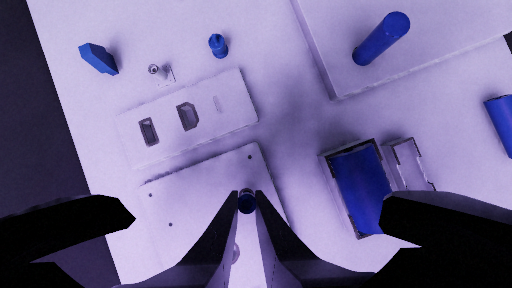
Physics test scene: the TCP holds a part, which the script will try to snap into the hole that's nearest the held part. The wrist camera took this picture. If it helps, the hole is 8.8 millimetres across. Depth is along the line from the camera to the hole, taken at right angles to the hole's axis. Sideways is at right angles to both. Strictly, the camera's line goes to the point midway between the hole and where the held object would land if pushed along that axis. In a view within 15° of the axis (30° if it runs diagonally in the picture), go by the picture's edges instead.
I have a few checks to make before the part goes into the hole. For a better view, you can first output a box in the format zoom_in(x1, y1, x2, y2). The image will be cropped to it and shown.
zoom_in(190, 140, 290, 240)
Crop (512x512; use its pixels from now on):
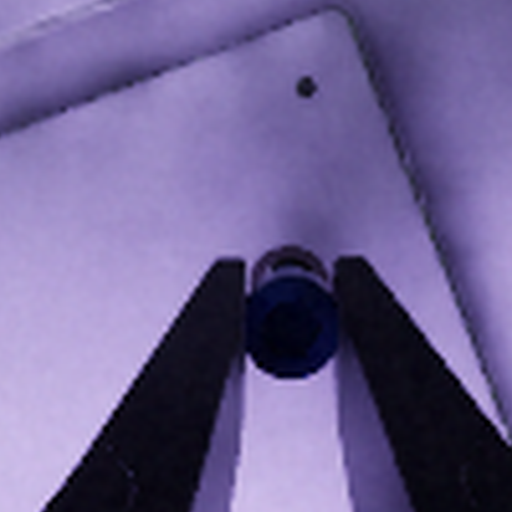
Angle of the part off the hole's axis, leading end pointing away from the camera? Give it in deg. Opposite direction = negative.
7.5
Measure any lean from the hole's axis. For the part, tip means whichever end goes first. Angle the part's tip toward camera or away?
toward
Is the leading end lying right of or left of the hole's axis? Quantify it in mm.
0.2 mm right
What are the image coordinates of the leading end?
(288, 290)
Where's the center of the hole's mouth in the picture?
(289, 284)
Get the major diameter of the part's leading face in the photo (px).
54
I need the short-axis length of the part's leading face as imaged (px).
52
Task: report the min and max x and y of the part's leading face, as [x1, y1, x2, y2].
[262, 264, 314, 317]
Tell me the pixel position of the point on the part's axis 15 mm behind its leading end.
(287, 308)
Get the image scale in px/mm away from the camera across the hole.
6.2
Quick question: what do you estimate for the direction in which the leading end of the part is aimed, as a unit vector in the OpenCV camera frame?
[-0.05, 0.13, 0.99]
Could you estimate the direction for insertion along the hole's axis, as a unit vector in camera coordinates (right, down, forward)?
[0.05, 0.03, 1.00]
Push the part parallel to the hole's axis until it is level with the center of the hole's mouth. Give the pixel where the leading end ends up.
(291, 281)
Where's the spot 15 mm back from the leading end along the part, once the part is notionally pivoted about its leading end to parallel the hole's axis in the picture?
(277, 320)
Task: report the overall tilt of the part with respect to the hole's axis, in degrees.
8.1
